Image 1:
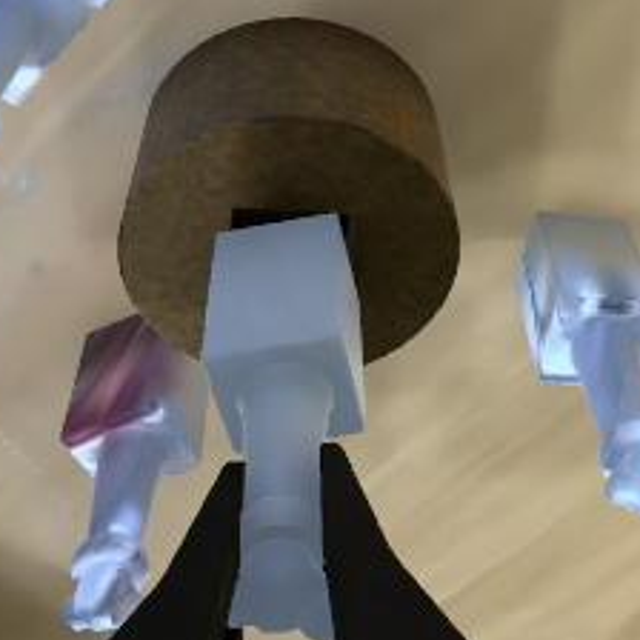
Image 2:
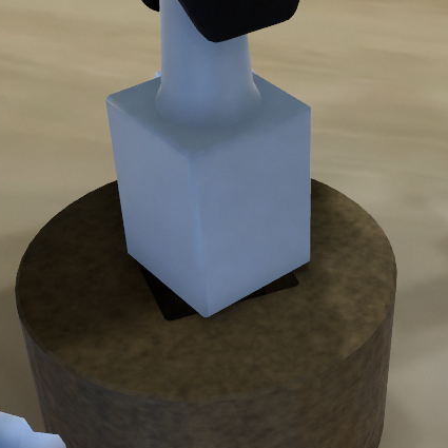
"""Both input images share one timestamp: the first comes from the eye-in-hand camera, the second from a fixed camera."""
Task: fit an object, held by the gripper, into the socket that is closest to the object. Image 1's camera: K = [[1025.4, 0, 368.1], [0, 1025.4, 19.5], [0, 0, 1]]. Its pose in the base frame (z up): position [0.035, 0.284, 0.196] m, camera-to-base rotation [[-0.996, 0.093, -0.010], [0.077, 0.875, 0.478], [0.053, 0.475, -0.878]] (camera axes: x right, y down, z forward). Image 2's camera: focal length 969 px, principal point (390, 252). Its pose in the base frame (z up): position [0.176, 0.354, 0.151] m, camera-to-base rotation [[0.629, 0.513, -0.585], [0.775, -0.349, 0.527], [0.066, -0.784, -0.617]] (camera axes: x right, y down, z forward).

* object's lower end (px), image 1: (289, 267)
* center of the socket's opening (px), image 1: (290, 259)
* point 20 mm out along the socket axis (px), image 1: (289, 334)
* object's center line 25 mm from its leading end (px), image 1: (286, 362)
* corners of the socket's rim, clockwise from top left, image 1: (231, 206), (359, 214), (345, 309), (224, 303)
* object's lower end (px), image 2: (219, 258)
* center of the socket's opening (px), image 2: (211, 261)
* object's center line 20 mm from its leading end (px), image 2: (213, 167)
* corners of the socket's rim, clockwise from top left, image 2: (125, 240), (250, 210), (301, 284), (166, 322)
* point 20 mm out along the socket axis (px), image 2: (205, 170)
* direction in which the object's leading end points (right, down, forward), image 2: [-0.06, 0.78, 0.63]
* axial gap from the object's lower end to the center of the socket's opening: 0.5 mm
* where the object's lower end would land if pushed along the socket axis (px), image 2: (219, 260)
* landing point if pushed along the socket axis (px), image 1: (289, 265)
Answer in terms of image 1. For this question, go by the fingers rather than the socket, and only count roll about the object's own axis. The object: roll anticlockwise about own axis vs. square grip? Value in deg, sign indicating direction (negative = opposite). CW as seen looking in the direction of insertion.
12
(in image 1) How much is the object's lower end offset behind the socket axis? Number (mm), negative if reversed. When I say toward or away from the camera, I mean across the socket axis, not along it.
1.5
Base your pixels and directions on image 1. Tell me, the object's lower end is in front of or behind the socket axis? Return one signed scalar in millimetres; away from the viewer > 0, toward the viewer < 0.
1.5
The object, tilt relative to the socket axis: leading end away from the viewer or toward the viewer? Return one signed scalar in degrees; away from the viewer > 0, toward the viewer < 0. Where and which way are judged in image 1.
1
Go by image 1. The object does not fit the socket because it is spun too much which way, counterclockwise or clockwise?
counterclockwise
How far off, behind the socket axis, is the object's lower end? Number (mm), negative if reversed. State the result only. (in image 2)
0.3
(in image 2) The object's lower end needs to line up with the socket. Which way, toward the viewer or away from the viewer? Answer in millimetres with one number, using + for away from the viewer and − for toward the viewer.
-0.3
